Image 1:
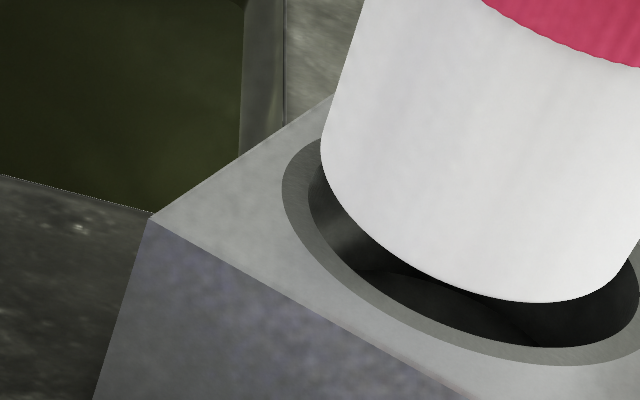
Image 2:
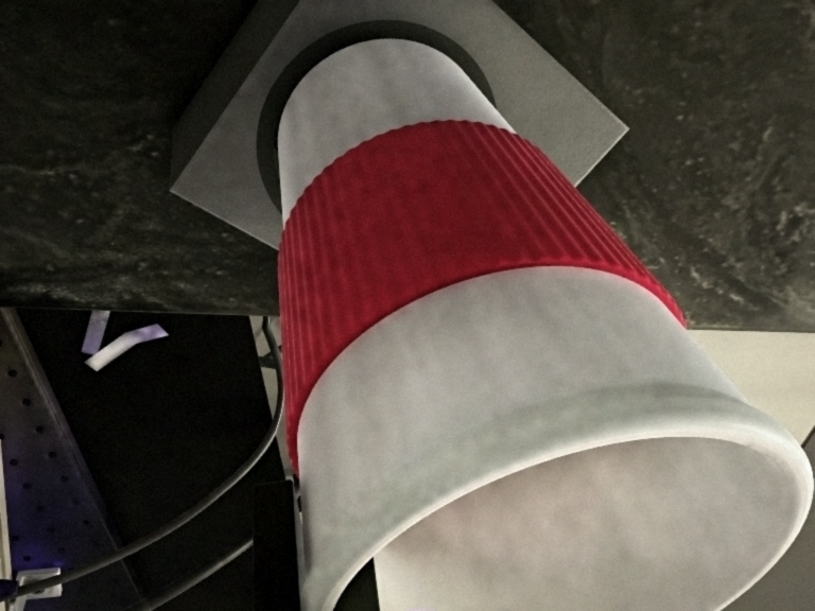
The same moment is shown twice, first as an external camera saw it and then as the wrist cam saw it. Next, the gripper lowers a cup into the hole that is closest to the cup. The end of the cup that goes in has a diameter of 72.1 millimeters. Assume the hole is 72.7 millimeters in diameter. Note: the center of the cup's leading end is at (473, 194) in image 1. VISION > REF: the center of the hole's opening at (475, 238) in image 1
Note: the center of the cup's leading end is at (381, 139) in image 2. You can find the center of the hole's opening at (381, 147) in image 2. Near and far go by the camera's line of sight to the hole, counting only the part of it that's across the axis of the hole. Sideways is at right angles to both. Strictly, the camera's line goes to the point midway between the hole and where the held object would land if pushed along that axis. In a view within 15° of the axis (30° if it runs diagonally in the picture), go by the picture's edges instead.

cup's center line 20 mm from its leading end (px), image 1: (507, 119)

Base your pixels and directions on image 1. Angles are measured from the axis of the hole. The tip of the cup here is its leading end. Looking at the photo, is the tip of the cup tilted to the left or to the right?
To the left.

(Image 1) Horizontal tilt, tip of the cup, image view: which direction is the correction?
Right

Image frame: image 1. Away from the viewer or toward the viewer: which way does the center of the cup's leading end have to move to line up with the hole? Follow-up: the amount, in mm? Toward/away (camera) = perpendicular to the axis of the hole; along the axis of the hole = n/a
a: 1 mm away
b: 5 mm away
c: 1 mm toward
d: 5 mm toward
d

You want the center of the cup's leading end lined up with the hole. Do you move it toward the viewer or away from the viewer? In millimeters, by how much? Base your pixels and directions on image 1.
5 mm toward
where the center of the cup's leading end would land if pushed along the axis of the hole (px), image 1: (462, 221)
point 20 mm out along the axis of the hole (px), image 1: (507, 158)

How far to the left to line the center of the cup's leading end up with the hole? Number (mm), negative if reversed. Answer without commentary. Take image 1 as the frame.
-4

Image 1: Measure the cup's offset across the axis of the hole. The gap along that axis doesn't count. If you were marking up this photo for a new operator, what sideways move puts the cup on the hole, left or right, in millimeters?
Right, 4 mm
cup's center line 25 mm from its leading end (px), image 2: (397, 179)
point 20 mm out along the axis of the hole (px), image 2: (393, 172)

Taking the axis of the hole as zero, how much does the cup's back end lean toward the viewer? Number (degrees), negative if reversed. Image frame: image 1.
+5
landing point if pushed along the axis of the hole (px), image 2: (377, 131)

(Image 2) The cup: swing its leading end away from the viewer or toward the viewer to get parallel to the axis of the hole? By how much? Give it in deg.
5 deg away

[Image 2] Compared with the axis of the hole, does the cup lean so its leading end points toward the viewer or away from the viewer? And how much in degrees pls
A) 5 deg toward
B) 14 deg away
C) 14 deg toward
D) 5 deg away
A
